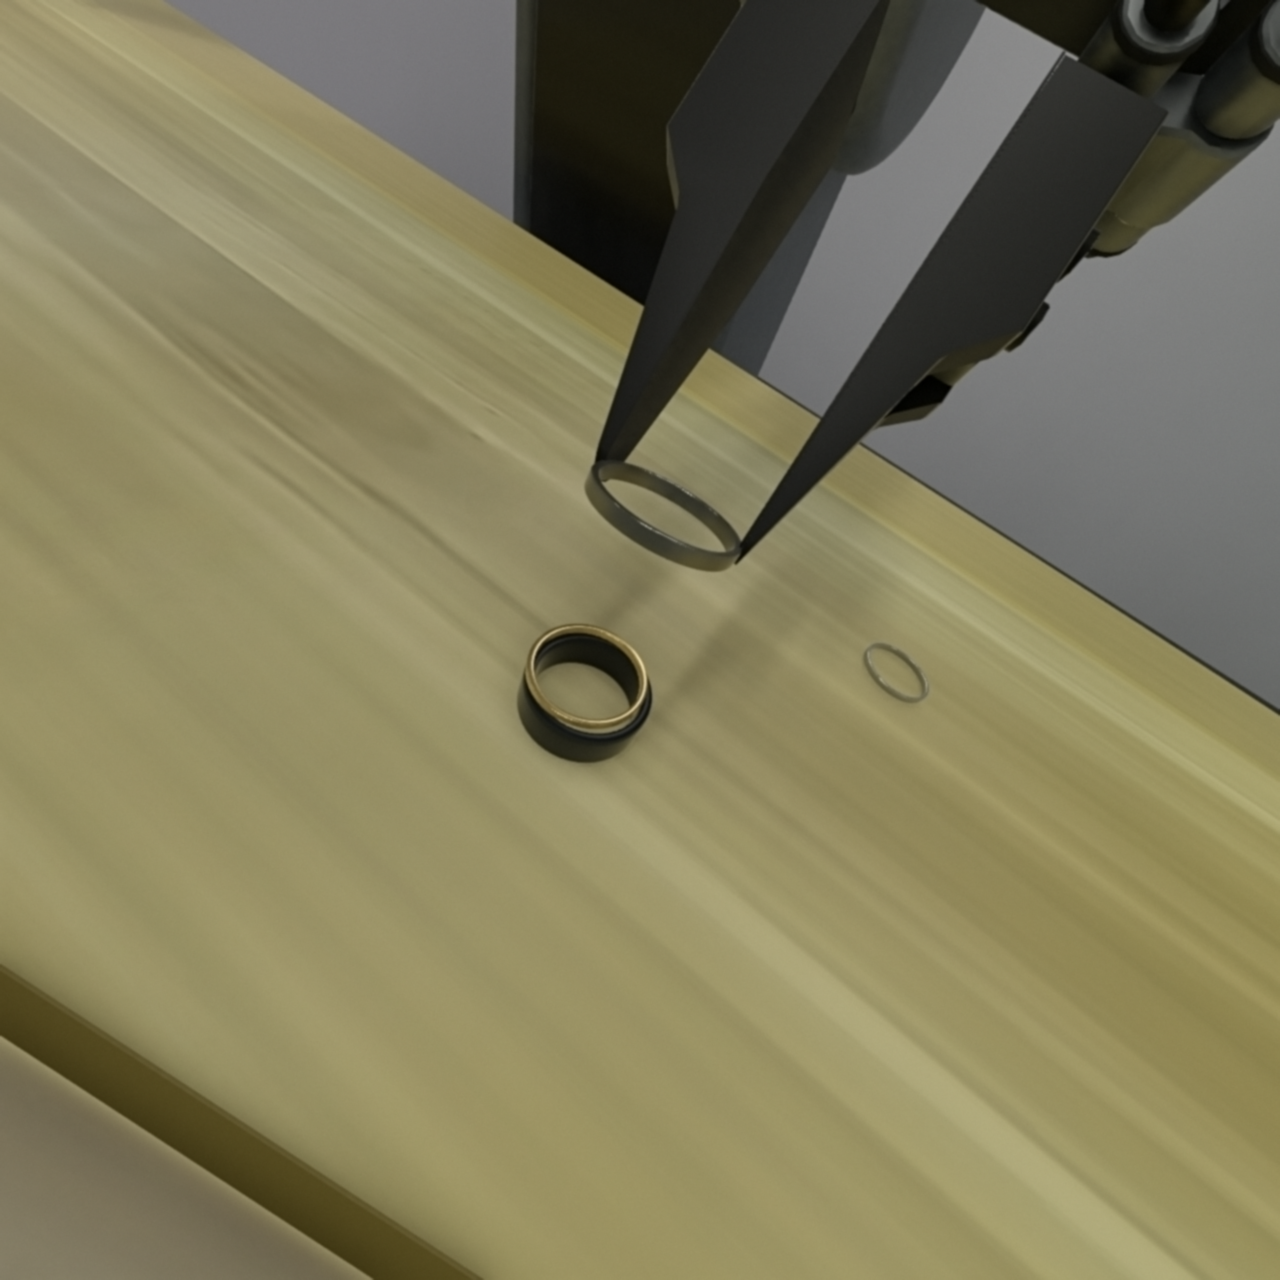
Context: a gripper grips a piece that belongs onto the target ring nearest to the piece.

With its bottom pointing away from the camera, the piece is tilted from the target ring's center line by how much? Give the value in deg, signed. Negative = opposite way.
-12.7
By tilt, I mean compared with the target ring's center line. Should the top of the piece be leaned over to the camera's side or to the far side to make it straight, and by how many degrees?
To the camera's side, 12.7 degrees.
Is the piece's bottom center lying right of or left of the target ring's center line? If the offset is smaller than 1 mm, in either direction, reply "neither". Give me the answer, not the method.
neither
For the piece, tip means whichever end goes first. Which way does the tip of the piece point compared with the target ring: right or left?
Left
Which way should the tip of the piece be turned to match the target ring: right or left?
Right
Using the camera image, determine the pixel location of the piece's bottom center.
(660, 521)
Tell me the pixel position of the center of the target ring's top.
(589, 669)
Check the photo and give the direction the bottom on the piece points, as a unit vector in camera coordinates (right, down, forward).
[-0.45, 0.72, 0.53]
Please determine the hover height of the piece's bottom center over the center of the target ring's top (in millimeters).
32.0 mm
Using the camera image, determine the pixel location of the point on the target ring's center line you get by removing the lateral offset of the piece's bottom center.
(658, 521)
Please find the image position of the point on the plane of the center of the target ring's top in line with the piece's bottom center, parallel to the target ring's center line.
(592, 669)
